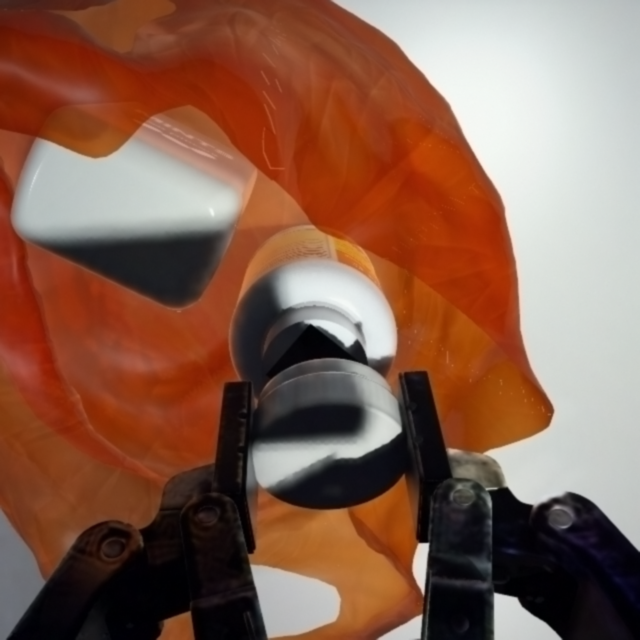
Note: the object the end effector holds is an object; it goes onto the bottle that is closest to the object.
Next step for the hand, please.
Swing the object's back end 21° toward the camera, pivoting on its leading end. Move the object 2 mm left. Then guide it straight on.
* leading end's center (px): [326, 410]
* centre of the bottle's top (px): [314, 370]
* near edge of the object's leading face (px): [322, 358]
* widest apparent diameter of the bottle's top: 107 px
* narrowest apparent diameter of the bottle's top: 100 px
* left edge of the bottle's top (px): [261, 374]
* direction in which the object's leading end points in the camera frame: [-0.05, -0.62, 0.78]
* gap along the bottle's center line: 28 mm
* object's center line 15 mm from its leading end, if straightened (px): [329, 437]
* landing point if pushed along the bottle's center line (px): [323, 370]
